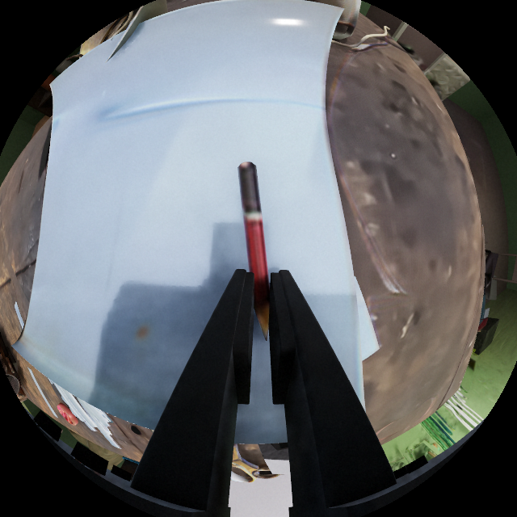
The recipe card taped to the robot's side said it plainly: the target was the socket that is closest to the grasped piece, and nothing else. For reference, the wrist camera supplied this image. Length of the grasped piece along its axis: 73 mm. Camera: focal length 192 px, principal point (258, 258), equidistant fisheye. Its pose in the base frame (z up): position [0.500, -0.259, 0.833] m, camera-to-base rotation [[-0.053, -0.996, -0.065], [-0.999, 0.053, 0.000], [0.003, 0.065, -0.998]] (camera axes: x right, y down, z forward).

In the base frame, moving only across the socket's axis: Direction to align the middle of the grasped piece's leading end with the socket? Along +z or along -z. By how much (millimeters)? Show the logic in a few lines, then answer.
Move right ≈ -6.1 mm, along [0.16, -0.98, -0.11]
Move farther from the camera ≈ -2.1 mm, along [-0.02, 0.11, -0.99]
z: -6.1 × -0.11 + -2.1 × -0.99 = 2.8 mm
Answer: +z, 2.8 mm
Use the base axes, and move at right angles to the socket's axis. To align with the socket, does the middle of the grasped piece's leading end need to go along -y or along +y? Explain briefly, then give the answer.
Move right ≈ -6.1 mm, along [0.16, -0.98, -0.11]
Move farther from the camera ≈ -2.1 mm, along [-0.02, 0.11, -0.99]
y: -6.1 × -0.98 + -2.1 × 0.11 = 5.7 mm
Answer: +y
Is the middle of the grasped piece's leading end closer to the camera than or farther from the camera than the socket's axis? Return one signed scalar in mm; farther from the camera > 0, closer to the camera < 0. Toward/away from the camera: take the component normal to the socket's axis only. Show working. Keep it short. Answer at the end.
Leading end at (266, 340), socket at (282, 441)
Gap along the axis ≈ 78.2 mm
Pushed straight in, it lands at (290, 437)
Its miss has a component of 2.4 px farther from the camera
Scale that way ≈ 1.18 px/mm
Offset = 2.4 / 1.18 = 2.0 mm
Answer: 2.0
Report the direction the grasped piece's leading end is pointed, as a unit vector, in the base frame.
[-1.00, -0.06, -0.03]
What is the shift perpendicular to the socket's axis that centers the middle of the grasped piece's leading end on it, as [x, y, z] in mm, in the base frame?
[-1.0, 5.8, 2.7]
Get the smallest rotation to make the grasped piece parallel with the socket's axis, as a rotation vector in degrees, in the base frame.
[0, 2, 6]
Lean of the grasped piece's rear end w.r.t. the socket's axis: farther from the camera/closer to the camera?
closer
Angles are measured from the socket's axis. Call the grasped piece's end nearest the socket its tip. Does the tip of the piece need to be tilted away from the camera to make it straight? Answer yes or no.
no
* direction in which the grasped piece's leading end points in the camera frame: [0.11, 0.99, 0.10]
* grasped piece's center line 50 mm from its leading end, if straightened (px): (239, 222)
